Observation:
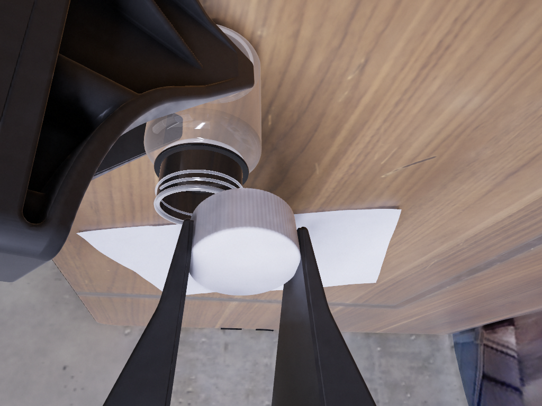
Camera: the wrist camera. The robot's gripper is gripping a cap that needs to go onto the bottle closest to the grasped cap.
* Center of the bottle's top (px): [199, 210]
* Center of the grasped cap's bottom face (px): [241, 223]
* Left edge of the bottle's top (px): [153, 208]
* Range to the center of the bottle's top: 14.6 cm
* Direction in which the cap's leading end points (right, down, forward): [-0.08, -0.71, 0.70]
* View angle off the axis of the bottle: 63.2 deg
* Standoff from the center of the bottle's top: 7.1 mm
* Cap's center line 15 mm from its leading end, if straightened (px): [240, 263]
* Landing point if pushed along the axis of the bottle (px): [241, 205]
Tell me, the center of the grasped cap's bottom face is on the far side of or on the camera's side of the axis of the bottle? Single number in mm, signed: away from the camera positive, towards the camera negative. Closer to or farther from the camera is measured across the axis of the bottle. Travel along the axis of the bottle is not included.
-6.1
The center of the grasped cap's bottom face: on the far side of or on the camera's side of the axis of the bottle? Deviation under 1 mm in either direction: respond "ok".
Camera's side
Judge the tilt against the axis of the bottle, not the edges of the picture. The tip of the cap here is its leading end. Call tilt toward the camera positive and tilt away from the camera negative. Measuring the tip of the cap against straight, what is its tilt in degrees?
-16.5°
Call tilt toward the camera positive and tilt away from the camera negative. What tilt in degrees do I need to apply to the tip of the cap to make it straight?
+16.5°
